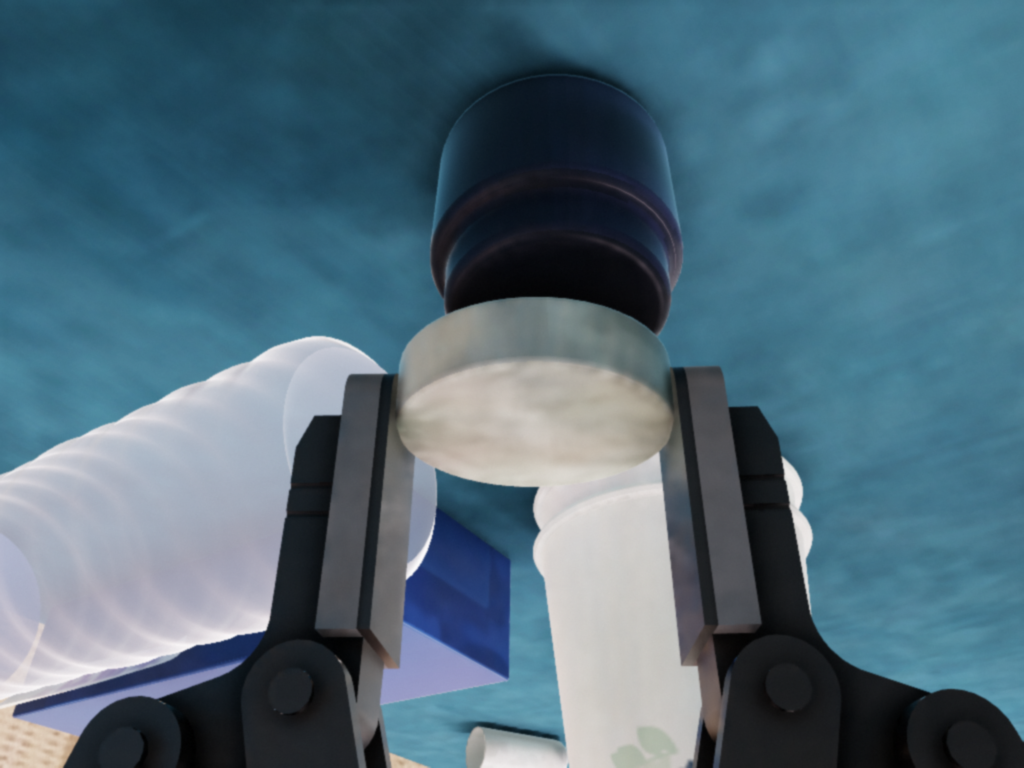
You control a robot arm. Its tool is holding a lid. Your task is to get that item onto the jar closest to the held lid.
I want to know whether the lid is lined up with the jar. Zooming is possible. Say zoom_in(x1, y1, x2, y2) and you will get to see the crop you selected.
zoom_in(330, 140, 810, 620)
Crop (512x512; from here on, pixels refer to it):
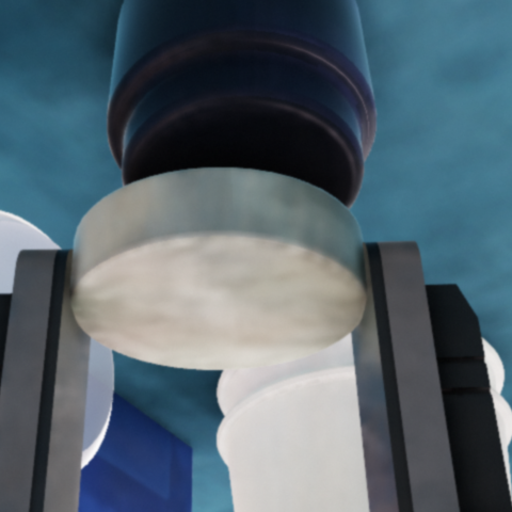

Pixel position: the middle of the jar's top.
(242, 187)

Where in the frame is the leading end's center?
(217, 248)

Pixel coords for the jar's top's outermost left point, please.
(121, 189)

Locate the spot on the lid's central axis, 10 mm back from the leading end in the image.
(218, 312)

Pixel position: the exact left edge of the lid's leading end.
(75, 250)

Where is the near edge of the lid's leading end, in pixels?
(214, 164)

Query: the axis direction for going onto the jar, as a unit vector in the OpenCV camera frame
[0.01, -0.79, 0.61]

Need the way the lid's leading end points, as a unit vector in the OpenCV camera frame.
[0.00, -0.87, 0.50]

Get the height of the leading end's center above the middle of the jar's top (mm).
8.3 mm

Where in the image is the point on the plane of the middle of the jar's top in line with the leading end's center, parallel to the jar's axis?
(217, 203)

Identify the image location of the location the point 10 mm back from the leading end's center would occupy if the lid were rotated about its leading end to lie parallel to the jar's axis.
(218, 306)

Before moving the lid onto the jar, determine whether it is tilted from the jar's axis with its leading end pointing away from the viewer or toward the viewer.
toward

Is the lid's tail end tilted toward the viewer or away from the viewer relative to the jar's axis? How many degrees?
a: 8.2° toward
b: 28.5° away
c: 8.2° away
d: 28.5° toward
c

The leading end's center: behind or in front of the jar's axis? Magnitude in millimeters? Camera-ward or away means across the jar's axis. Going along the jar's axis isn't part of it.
behind, 3.3 mm

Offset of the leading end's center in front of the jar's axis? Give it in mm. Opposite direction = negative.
-3.3

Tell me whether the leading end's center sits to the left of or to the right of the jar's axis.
left

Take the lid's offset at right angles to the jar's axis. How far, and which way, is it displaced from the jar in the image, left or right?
3.6 mm left
